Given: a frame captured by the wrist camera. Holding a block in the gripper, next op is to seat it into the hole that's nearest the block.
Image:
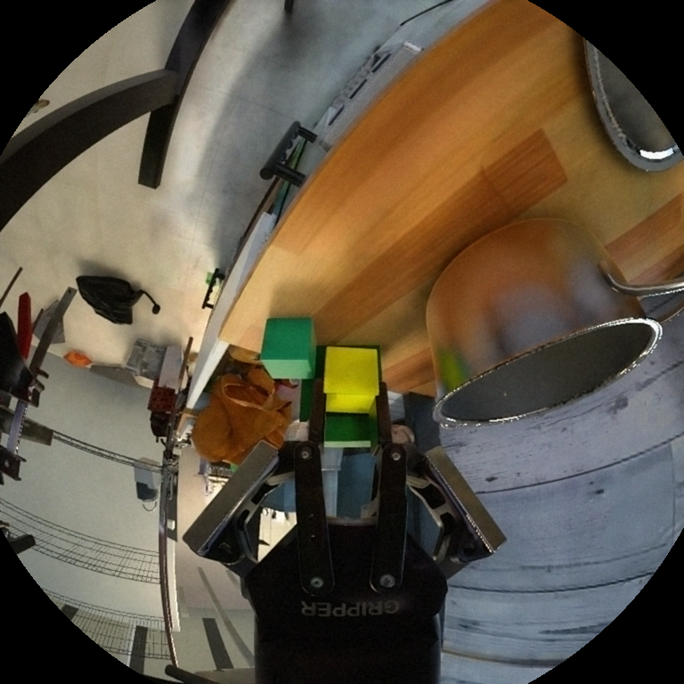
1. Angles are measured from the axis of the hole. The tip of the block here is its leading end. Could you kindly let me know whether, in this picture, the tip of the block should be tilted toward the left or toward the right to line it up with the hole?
The tip should be tilted toward the right.

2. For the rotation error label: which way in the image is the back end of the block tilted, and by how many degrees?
Right, 4.8°

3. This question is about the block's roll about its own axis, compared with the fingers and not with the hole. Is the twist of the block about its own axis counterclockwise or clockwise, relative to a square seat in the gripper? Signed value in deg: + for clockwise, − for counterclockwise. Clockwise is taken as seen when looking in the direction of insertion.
-0.3
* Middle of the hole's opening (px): (347, 394)
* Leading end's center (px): (347, 391)
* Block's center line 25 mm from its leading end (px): (351, 373)
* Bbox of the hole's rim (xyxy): [323, 372, 371, 416]
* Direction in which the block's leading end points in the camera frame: [-0.07, 0.57, 0.82]
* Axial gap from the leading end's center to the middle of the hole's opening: 7 mm
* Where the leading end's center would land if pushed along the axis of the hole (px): (347, 394)
